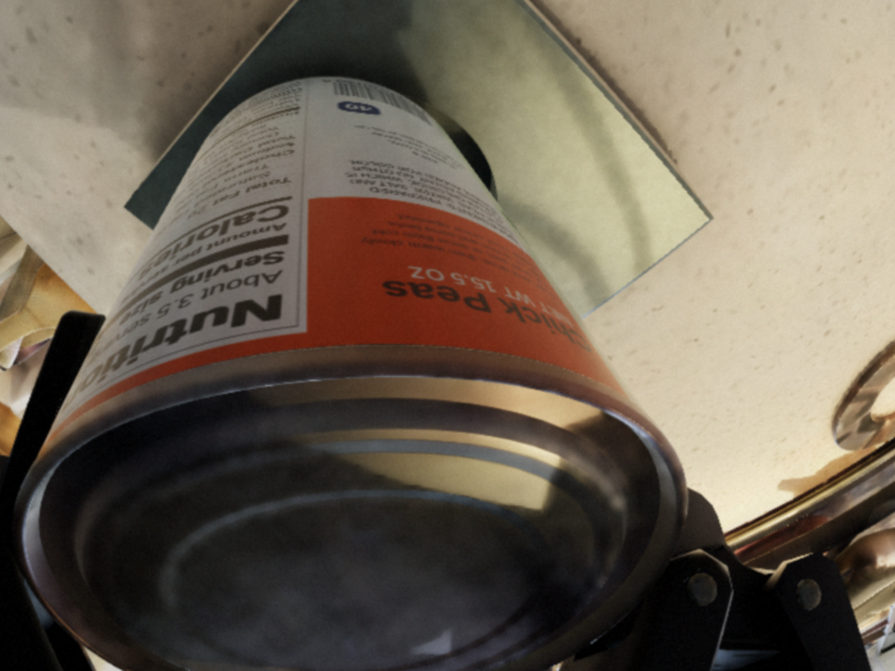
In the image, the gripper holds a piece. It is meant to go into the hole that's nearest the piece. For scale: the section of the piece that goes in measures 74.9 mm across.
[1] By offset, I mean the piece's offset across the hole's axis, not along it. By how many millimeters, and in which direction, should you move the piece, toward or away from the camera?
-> 3.8 mm away from the camera
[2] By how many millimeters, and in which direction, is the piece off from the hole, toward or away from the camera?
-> 3.8 mm toward the camera
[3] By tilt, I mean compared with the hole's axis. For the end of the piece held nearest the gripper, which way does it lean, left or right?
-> right
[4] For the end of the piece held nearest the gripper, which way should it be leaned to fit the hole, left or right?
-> left
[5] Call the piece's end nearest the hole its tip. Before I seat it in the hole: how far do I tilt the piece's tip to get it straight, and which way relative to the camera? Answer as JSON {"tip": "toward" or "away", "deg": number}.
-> {"tip": "toward", "deg": 11}
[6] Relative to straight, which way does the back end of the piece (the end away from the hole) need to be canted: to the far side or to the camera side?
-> Far side
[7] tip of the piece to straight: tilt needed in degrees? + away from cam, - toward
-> -11°
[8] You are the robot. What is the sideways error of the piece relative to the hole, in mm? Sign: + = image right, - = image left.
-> -8.7 mm
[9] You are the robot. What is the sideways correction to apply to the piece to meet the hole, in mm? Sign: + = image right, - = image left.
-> +8.7 mm
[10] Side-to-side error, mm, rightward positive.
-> -8.7 mm
